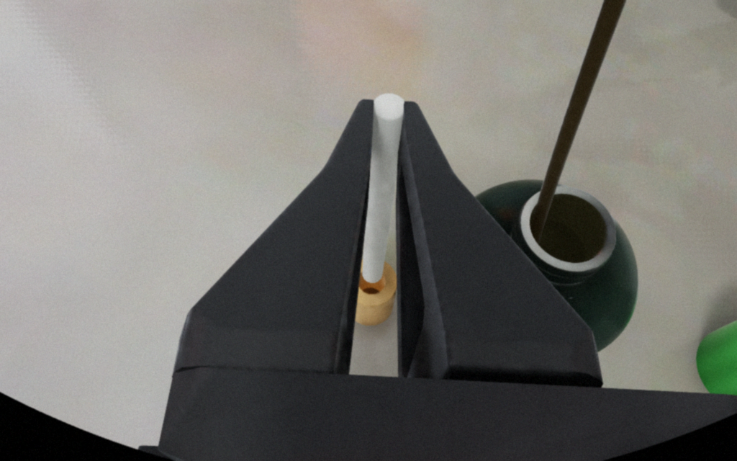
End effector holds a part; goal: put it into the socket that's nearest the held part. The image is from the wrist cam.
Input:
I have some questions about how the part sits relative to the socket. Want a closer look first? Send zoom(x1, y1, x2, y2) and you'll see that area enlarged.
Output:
zoom(340, 220, 440, 320)
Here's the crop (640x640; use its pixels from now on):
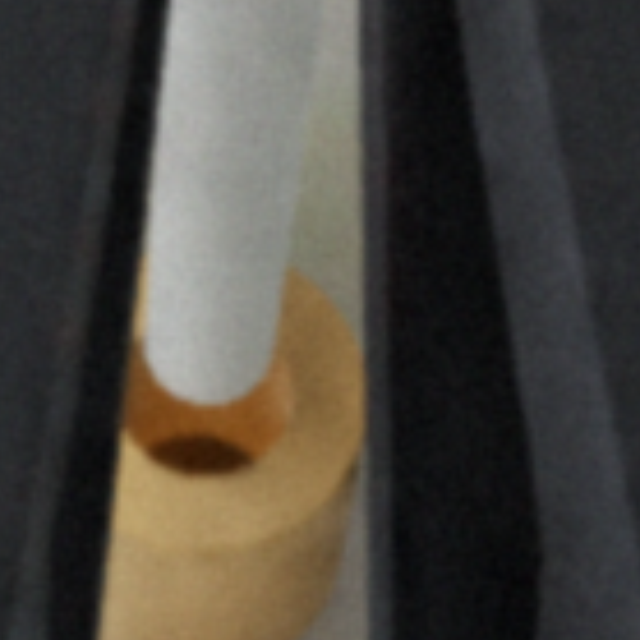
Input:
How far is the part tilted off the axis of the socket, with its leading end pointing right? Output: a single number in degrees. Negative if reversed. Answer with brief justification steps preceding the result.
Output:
Leading end at x=208, y=349
30 mm back along its center line: x=229, y=145
If it were straight, that would be at x=223, y=144
The difference has a component of 5.9 px right
At about 18.39 px/mm, that's 5.9 / 18.39 = 0.3 mm
Its top leans asin(0.3 / 30) = 1° that way, so its leading end points left
=> -1
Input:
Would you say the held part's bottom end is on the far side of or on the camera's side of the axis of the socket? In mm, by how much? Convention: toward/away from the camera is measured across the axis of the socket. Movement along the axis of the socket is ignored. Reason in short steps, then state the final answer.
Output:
Leading end at x=208, y=349, socket at x=204, y=392
Gap along the axis ≈ 2.7 mm
Pushed straight in, it lands at x=207, y=365
Its miss has a component of 27.2 px away from the camera
Scale that way ≈ 14.94 px/mm
Offset = 27.2 / 14.94 = 1.8 mm
=> Far side, 1.8 mm
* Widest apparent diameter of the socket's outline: 178 px
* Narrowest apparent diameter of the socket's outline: 164 px
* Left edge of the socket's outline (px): x=114, y=386
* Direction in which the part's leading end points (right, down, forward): [-0.03, 0.44, 0.90]
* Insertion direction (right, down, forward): [-0.02, 0.44, 0.90]
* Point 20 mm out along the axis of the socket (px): x=213, y=267
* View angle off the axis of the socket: 21 deg
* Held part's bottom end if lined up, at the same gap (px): x=205, y=376
